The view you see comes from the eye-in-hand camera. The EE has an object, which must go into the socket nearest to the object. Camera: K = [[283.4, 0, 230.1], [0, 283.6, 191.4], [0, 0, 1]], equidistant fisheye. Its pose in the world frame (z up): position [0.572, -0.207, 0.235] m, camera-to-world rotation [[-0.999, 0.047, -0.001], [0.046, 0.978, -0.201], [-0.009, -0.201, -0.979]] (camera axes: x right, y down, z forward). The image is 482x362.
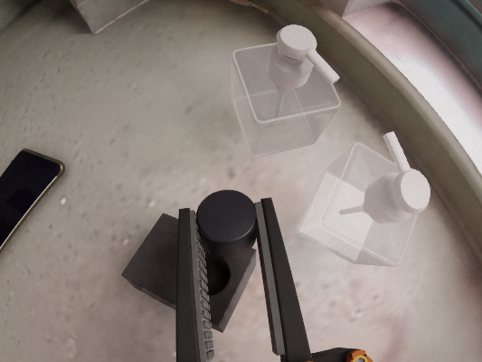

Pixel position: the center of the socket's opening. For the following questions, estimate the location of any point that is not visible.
[207, 273]

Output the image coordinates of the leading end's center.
[229, 233]

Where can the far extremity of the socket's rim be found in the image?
[202, 253]

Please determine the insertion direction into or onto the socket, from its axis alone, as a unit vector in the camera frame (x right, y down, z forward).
[0.07, 0.62, 0.78]

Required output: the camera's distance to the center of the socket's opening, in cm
16.6 cm

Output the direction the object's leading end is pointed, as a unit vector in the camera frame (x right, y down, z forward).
[0.06, 0.56, 0.83]

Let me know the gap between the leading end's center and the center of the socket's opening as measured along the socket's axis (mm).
35.7 mm

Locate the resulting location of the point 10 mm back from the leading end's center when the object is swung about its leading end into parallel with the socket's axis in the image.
[227, 222]

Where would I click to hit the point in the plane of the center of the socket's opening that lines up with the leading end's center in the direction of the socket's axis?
[233, 263]

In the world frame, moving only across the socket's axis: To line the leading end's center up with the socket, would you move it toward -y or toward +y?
+y

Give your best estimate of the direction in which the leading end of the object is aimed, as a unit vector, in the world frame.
[-0.04, 0.38, -0.92]

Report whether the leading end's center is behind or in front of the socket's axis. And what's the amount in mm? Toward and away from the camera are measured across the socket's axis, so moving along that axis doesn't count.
behind, 2.4 mm

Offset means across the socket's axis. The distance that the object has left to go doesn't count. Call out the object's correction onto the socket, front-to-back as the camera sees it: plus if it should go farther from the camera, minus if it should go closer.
-2.4 mm

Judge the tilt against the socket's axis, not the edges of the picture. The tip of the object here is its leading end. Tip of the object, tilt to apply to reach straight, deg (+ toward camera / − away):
4°

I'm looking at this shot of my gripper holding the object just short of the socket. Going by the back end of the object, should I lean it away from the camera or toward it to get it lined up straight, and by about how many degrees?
Away from the camera, 4°

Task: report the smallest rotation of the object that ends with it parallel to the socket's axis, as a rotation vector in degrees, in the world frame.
[4, 0, 0]

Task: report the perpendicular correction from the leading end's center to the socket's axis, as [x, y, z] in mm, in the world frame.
[15.6, 5.4, 2.0]
